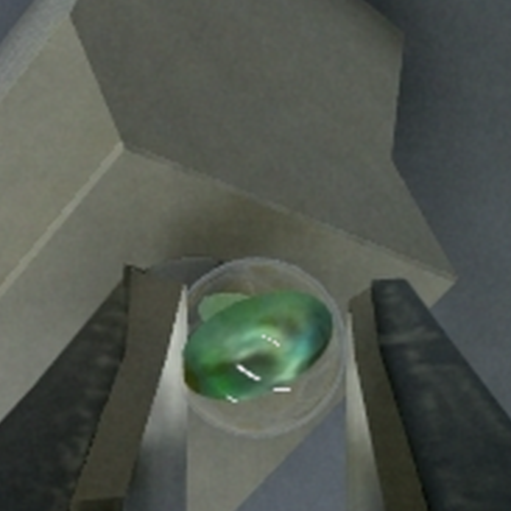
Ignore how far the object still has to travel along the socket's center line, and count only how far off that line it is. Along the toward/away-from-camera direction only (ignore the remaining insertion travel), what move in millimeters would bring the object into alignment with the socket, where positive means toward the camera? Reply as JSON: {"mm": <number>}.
{"mm": -7.0}

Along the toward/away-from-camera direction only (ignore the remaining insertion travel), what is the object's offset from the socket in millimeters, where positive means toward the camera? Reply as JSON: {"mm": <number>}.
{"mm": 7.0}

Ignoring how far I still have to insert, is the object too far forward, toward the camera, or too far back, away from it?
It's too far forward.

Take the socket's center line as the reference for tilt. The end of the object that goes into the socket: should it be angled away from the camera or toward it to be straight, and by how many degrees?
Away from the camera, 4°

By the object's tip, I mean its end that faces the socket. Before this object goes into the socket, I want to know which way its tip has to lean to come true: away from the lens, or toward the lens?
Away from the lens

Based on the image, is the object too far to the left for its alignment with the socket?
No

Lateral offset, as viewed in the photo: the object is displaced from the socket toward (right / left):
Right

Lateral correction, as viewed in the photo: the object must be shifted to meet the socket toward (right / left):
Left
